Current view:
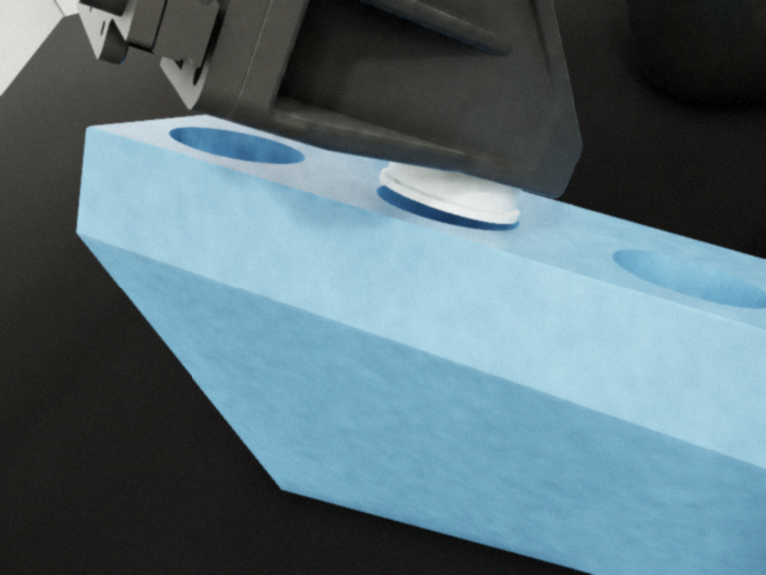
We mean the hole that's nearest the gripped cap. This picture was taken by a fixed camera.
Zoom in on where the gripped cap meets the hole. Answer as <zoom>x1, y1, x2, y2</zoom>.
<zoom>310, 0, 640, 330</zoom>
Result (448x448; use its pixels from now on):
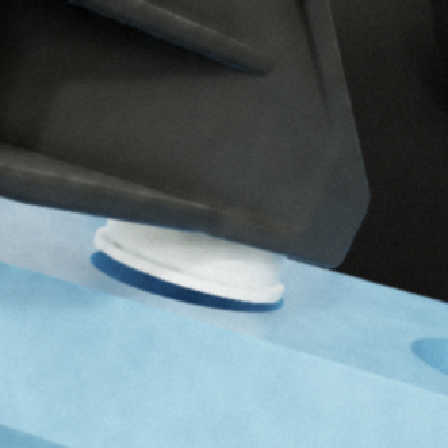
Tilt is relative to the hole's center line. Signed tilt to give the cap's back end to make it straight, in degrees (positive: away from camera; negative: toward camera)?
-2°
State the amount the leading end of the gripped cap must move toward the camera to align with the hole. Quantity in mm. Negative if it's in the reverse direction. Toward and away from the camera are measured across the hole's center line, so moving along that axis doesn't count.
-9
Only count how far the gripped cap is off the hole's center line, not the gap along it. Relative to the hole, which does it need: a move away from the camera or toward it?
away
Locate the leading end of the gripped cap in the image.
(187, 268)
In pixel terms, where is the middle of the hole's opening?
(186, 279)
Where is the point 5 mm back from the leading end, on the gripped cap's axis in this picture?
(196, 239)
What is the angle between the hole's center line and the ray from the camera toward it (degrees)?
78°
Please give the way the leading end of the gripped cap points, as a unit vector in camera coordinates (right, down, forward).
[-0.28, 0.91, 0.30]
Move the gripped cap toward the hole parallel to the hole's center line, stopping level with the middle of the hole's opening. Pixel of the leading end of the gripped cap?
(182, 289)
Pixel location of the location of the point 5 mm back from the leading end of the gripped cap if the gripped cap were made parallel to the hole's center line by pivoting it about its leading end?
(194, 238)
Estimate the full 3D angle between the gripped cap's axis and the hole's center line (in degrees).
4°
